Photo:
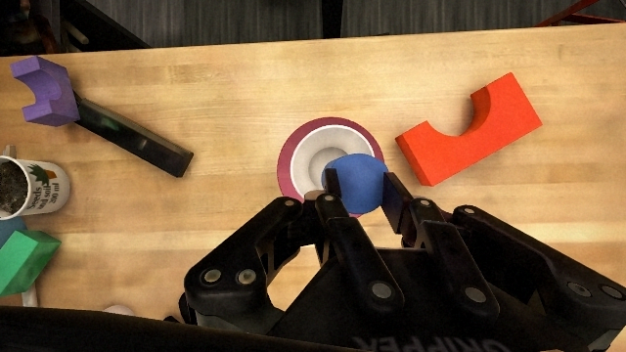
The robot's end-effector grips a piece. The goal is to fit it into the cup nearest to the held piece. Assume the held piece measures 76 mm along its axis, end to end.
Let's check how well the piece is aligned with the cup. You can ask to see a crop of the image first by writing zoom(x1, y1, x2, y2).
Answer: zoom(240, 80, 450, 290)
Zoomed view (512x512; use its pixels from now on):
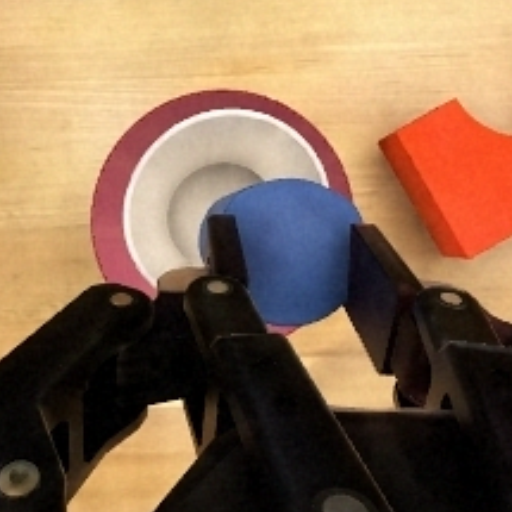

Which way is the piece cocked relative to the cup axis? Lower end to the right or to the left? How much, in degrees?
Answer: left, 5°

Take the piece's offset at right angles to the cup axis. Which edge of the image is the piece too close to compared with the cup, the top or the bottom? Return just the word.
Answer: bottom

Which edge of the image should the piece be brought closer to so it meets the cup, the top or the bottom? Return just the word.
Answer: top

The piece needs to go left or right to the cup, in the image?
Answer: Left

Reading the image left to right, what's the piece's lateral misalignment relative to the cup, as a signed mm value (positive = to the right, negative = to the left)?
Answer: +10 mm

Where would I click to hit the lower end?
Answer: [251, 240]

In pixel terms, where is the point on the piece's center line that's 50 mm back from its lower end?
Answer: [277, 247]

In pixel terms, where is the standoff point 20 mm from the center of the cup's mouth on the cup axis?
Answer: [227, 209]

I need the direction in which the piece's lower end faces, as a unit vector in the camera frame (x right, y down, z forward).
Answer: [-0.04, -0.03, 1.00]

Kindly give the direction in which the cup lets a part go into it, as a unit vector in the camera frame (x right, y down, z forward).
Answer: [0.05, 0.00, 1.00]

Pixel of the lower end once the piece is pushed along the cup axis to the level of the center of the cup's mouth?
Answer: [250, 240]

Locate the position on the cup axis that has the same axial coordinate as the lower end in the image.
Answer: [226, 210]

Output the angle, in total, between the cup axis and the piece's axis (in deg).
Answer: 5°
